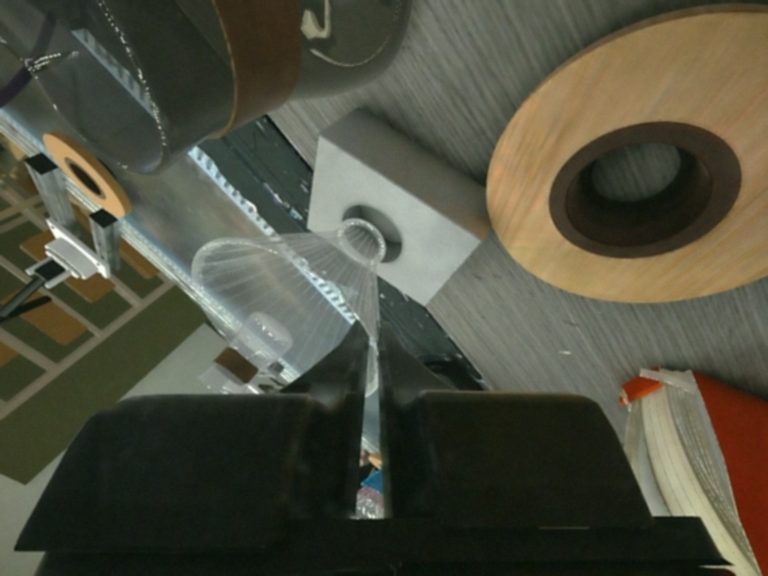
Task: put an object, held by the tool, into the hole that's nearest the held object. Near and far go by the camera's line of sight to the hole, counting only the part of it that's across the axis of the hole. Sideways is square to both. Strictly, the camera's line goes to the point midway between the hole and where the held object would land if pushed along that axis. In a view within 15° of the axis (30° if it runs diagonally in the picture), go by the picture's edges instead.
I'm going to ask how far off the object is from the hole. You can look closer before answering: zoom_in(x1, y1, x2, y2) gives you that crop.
zoom_in(190, 130, 440, 380)
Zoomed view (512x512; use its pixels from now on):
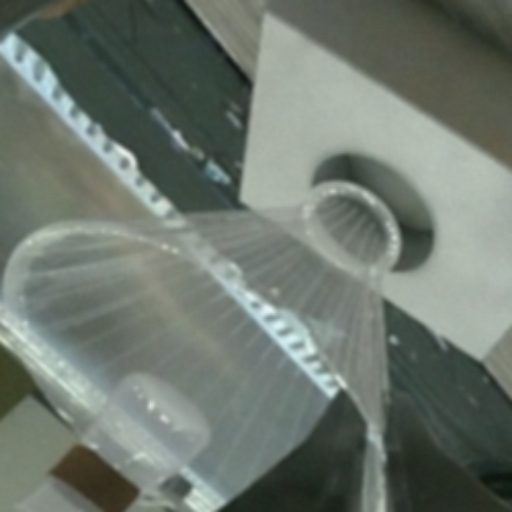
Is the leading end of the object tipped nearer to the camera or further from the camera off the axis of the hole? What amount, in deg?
10 degrees further
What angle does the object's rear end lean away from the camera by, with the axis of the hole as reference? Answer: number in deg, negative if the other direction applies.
-10
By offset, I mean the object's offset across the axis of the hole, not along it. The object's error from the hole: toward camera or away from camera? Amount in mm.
Toward camera, 3 mm.
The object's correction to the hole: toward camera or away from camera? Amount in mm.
Away from camera, 3 mm.
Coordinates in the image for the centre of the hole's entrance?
(371, 216)
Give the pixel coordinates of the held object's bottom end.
(350, 230)
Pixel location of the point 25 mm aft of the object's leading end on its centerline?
(311, 276)
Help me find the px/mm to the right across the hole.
3.2
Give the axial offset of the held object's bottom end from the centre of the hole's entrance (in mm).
12
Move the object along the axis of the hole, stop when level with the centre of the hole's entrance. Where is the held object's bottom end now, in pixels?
(370, 208)
